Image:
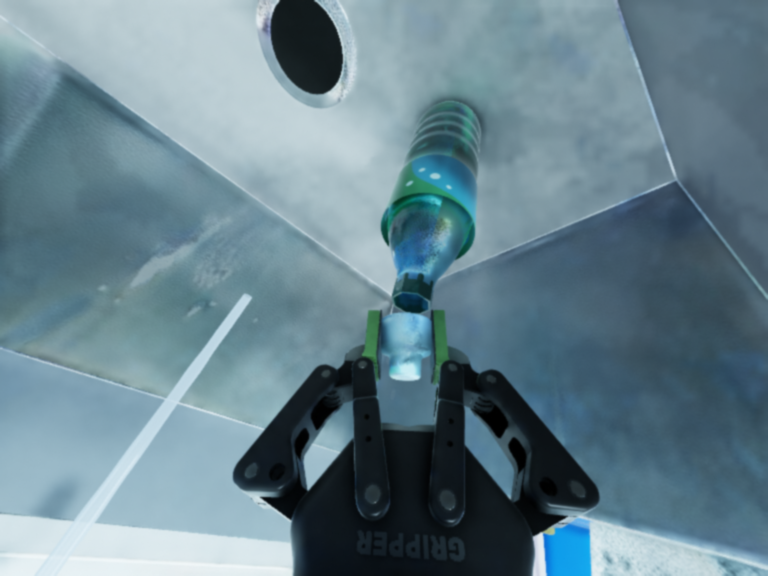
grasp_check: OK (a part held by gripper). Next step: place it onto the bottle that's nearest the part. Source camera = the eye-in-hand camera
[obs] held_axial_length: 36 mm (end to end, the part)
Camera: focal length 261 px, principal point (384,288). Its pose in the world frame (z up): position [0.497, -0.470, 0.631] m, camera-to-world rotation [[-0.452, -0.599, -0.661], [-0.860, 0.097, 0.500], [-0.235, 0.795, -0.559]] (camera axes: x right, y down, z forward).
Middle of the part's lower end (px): (406,322)
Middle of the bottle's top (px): (410,303)
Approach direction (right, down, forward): [0.24, -0.80, 0.56]
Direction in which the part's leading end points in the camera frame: [0.06, -0.87, 0.50]
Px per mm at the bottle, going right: 1.4
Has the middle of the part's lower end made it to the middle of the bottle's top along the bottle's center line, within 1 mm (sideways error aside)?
No
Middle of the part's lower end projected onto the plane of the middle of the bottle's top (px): (410,302)
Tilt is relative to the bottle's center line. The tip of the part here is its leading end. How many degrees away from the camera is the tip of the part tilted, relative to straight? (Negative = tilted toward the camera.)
-5°
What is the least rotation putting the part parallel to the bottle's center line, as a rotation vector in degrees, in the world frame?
[-6, 9, 0]
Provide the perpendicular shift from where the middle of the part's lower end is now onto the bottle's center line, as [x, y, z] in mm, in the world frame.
[-1.6, 0.3, 0.0]
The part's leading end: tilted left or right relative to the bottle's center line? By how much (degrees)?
10° left
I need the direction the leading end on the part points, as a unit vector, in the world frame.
[0.16, 0.11, -0.98]
